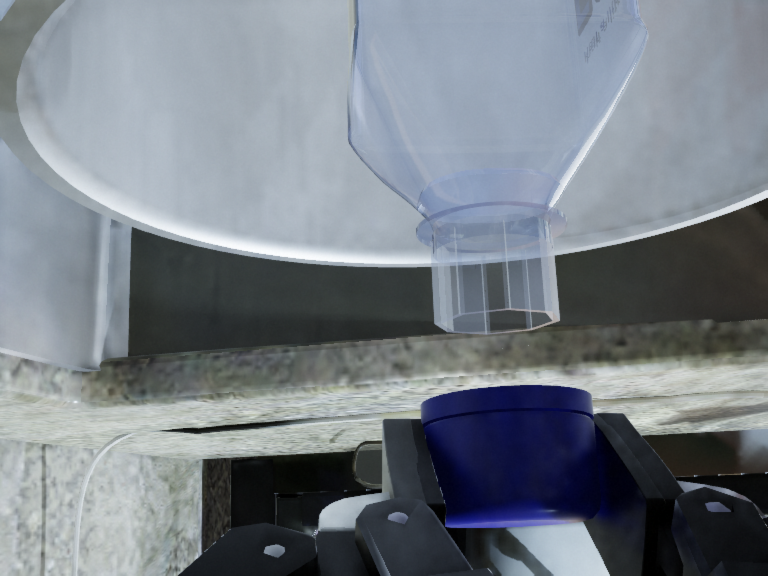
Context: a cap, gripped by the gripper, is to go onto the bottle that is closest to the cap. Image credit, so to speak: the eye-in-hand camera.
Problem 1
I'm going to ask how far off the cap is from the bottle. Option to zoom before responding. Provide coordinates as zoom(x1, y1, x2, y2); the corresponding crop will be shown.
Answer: zoom(250, 126, 700, 576)
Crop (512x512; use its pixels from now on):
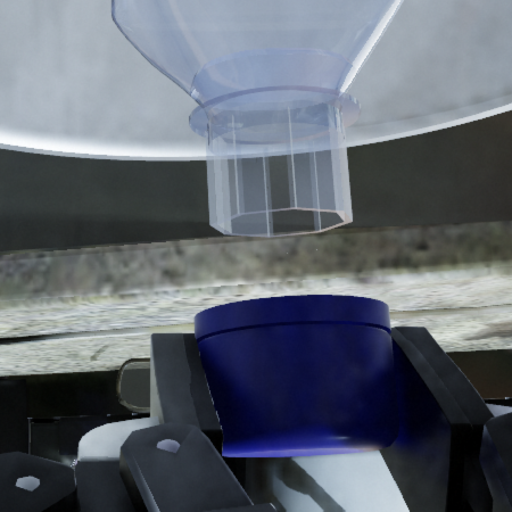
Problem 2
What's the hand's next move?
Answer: Swing the cap's back end 3 degrees further from the camera, pivoting on its leading end. Move the cap 0.015 m further from the camera. Then push it straight on.
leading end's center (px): x=290, y=314
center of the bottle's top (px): x=281, y=223
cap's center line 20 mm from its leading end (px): x=299, y=440
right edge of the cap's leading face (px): x=388, y=308
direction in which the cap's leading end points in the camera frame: [-0.03, -0.95, 0.31]
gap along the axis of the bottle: 0.018 m
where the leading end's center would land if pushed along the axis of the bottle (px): x=282, y=204
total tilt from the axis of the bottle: 3 degrees
